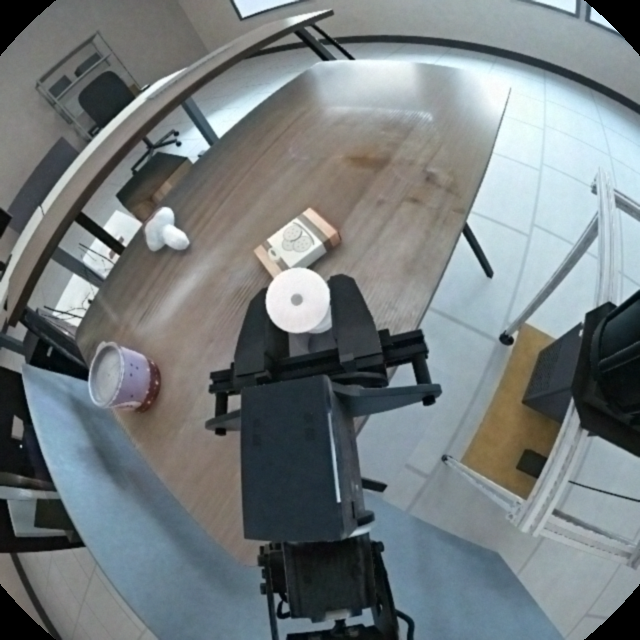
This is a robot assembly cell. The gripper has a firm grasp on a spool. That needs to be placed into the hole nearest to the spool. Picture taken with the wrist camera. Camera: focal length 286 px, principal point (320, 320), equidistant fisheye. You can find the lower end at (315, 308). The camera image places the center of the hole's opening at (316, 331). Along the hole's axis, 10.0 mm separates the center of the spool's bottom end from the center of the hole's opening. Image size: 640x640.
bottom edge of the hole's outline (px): (316, 354)
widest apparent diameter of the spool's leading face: 49 px
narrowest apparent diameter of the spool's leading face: 47 px
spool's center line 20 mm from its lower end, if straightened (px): (305, 294)
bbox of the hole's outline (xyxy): [293, 308, 340, 354]
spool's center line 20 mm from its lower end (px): (309, 305)
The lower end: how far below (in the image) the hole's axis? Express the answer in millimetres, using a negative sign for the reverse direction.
-10.8
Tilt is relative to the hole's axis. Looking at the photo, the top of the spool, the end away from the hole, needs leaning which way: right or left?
left
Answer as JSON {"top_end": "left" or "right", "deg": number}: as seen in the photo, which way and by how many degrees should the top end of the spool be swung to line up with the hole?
{"top_end": "left", "deg": 6.1}
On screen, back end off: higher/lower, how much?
Lower, 19.3°
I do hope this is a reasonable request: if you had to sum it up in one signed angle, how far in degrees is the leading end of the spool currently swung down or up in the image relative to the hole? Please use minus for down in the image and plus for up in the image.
+19.3°
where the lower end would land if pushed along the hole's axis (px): (319, 315)
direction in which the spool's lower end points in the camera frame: [0.16, 0.04, 0.99]
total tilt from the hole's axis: 20.3°
